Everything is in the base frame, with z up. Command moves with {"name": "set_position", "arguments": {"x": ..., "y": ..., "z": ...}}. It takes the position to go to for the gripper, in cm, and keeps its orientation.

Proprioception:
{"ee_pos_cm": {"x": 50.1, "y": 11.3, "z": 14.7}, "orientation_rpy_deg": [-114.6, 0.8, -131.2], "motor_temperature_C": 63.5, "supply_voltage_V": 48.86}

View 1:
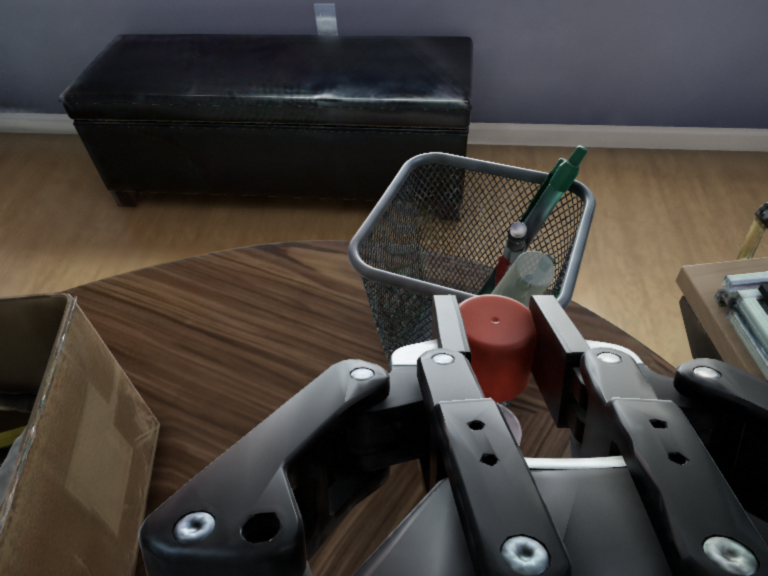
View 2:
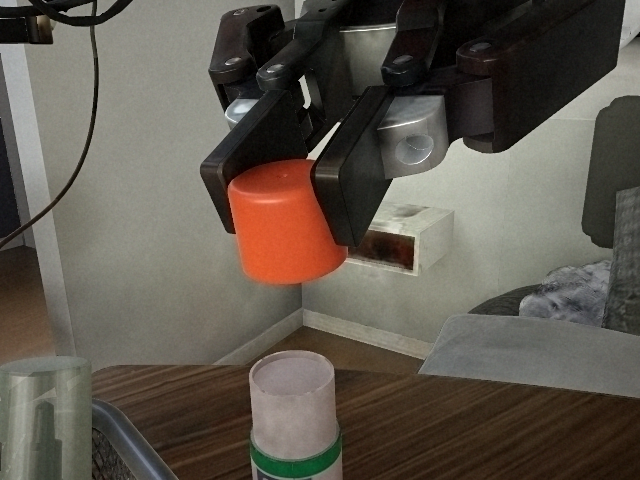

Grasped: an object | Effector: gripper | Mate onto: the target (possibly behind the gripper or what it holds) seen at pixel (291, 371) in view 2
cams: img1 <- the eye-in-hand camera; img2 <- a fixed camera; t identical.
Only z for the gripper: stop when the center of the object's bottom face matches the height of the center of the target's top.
{"name": "set_position", "arguments": {"x": 50.1, "y": 11.3, "z": 11.3}}
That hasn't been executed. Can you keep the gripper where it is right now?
{"name": "set_position", "arguments": {"x": 50.1, "y": 11.3, "z": 14.7}}
